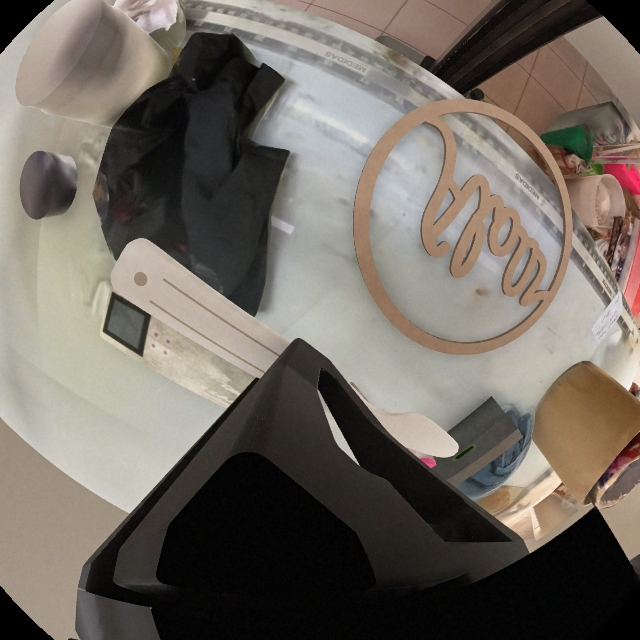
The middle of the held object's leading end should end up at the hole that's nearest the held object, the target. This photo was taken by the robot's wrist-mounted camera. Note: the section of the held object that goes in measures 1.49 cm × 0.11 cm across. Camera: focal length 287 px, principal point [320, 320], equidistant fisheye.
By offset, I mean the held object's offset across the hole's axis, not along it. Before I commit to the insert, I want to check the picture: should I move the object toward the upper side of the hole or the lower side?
Move it toward the upper side in the picture.
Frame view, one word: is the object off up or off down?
down
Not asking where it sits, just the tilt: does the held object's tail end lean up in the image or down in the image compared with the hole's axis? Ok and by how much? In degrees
Down, 1°
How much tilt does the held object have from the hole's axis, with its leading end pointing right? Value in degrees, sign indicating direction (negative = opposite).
1
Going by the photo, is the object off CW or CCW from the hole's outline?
It's off 6° CCW.
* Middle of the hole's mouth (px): [464, 452]
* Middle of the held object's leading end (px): [454, 453]
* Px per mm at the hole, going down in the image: 1.2
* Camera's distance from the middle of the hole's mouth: 22.9 cm
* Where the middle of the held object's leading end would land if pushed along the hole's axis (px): [470, 462]
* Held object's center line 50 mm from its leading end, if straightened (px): [420, 432]
